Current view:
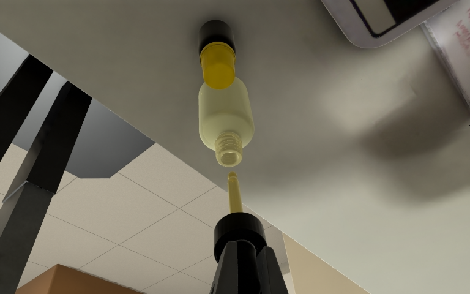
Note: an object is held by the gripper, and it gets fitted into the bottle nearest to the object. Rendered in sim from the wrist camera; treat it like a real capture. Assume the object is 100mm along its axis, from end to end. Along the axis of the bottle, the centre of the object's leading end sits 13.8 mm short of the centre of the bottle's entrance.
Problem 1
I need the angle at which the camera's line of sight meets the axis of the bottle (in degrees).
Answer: 46°

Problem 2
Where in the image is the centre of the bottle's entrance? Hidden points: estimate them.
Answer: (229, 158)

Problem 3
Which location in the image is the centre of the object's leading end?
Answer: (232, 174)

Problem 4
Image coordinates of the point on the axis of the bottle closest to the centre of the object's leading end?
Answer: (231, 174)

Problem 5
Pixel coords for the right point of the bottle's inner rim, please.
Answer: (238, 157)

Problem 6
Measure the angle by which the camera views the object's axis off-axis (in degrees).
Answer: 26°

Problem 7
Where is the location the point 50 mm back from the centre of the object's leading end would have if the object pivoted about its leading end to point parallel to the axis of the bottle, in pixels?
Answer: (239, 246)

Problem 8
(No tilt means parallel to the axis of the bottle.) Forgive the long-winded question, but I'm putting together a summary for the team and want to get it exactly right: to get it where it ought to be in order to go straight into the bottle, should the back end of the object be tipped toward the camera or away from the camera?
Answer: Away

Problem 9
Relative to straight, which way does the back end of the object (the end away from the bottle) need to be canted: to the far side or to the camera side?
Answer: Far side

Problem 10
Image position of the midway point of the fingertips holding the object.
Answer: (246, 249)

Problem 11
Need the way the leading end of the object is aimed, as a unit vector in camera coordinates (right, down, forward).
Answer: [-0.06, -0.36, 0.93]
